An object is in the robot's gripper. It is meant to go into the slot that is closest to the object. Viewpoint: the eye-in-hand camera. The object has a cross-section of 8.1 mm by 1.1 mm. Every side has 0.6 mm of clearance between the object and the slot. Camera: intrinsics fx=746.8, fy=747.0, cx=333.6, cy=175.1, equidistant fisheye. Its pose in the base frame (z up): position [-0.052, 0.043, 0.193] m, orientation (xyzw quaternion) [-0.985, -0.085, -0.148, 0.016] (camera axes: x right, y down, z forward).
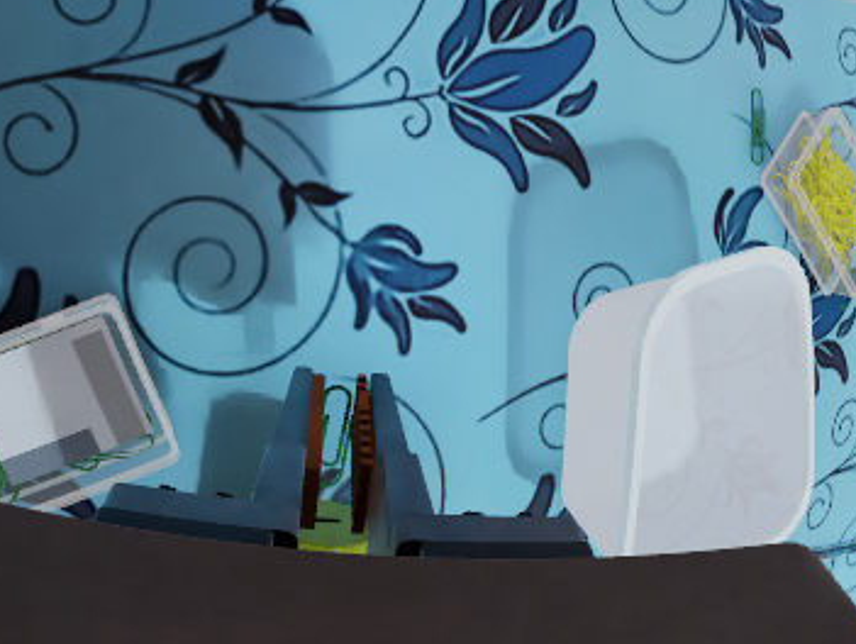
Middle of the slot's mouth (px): (320, 520)
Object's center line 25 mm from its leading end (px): (339, 401)
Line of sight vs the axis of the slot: 67.0 degrees
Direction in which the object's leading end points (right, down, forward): [-0.16, 0.95, 0.26]
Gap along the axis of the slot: 10 mm
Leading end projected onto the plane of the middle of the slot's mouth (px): (316, 524)
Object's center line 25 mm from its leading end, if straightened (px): (340, 388)
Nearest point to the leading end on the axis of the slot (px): (327, 483)
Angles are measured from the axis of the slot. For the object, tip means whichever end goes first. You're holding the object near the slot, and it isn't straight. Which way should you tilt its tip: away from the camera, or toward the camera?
toward
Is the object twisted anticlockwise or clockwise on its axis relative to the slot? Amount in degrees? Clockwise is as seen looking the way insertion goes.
Hard to tell from this view: somewhere between 25.0 degrees clockwise and 9.0 degrees anticlockwise. A closer look or another angle would help.
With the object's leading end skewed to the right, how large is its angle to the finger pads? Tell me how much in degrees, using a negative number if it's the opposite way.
-3.7
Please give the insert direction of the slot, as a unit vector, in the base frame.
[0.00, -1.00, 0.00]
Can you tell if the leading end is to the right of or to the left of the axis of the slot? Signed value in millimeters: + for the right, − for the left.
-1
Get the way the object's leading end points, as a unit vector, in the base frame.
[0.09, -0.95, -0.30]
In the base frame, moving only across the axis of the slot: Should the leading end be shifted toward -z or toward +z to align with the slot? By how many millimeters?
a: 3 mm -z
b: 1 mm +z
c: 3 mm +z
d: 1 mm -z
a
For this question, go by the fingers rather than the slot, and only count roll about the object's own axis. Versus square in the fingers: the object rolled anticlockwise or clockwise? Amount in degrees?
Can't tell exactly from this view: somewhere between 9.0 degrees clockwise and 25.0 degrees anticlockwise. I'd look again from closer, or from another side.
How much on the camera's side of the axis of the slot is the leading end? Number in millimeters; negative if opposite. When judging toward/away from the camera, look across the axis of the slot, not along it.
+3
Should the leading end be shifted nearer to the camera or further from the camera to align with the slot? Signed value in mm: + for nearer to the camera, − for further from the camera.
-3
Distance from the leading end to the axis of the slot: 3 mm
